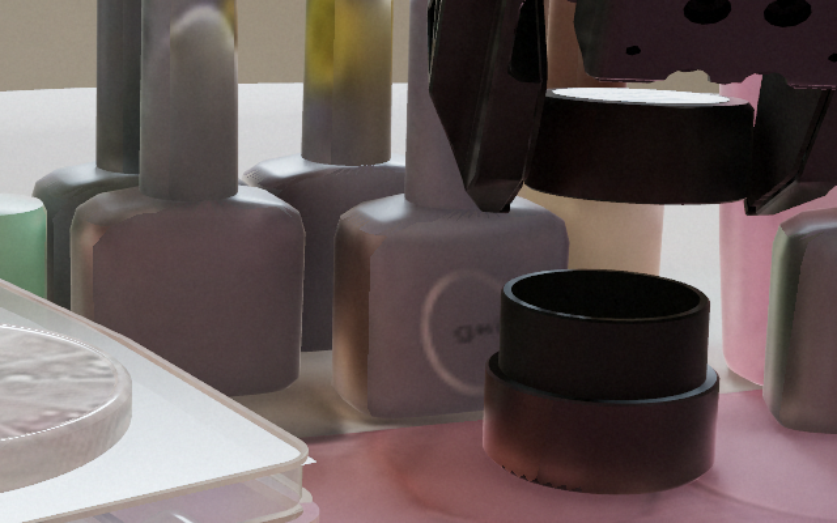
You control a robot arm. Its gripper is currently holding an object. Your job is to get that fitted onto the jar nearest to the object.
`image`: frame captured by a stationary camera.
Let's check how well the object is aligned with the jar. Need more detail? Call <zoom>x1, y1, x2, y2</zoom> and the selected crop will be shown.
<zoom>377, 0, 837, 460</zoom>
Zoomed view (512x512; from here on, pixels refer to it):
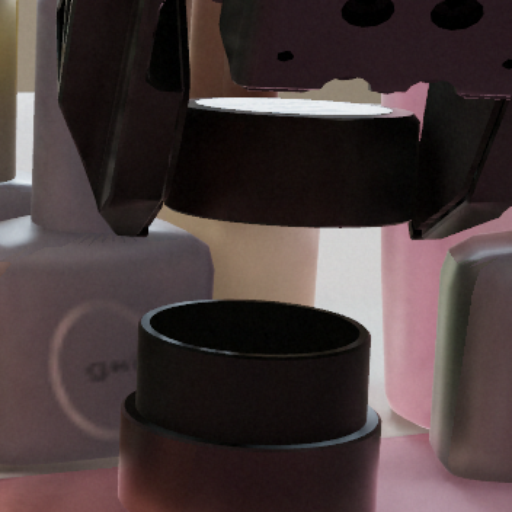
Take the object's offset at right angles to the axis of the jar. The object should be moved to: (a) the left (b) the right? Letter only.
a
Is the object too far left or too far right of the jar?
right
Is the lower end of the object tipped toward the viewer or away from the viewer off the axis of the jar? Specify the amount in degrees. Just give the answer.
5° toward
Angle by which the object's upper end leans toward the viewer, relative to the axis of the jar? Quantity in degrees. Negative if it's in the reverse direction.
-5
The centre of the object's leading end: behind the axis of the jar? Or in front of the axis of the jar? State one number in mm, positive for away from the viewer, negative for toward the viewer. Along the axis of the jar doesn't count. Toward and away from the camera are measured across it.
20.5
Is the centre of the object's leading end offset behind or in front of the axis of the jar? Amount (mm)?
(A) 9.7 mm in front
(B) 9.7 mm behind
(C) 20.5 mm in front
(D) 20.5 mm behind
D
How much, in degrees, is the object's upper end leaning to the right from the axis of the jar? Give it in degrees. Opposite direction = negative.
0
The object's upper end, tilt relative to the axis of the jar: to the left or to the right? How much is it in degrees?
0°
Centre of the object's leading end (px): (289, 212)
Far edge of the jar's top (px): (256, 297)
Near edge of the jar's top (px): (251, 357)
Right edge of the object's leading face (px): (416, 218)
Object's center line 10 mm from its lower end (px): (292, 144)
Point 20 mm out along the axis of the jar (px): (262, 186)
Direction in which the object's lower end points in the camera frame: [-0.04, 0.99, 0.15]
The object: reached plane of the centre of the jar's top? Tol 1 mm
No
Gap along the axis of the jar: 12.3 mm
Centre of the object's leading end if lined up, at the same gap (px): (259, 240)
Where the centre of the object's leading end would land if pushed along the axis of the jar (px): (284, 292)
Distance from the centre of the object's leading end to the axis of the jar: 20.9 mm
